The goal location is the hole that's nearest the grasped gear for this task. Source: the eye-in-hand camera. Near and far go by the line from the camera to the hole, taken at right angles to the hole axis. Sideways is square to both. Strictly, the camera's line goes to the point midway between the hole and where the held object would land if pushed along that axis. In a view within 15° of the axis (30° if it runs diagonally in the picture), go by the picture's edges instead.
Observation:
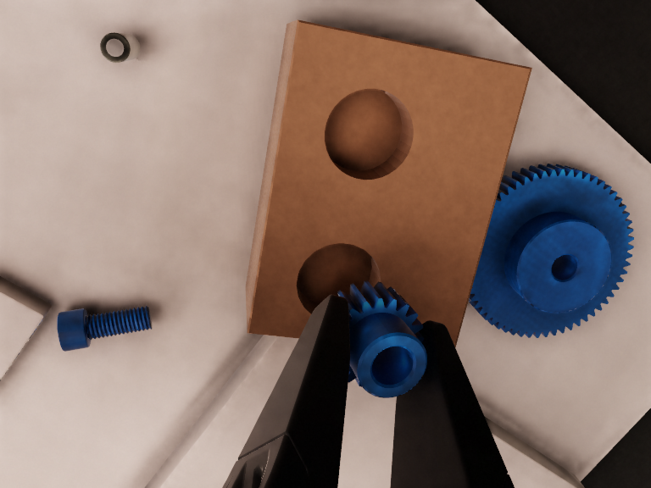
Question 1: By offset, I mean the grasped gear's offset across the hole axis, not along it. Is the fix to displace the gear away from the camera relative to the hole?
Yes
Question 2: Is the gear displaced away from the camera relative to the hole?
No
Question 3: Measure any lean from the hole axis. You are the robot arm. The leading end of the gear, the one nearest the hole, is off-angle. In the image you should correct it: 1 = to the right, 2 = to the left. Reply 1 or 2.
1
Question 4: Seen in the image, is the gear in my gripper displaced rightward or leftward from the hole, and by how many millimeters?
Rightward, 1.7 mm
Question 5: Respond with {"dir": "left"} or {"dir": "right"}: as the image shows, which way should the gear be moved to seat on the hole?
{"dir": "left"}
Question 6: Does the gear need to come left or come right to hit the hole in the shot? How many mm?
Left, 1.7 mm
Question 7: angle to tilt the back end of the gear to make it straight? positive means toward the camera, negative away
+3°
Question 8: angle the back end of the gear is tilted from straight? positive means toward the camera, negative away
-3°
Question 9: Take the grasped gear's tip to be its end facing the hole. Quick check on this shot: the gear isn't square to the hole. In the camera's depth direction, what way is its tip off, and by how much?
Toward the camera, 3°
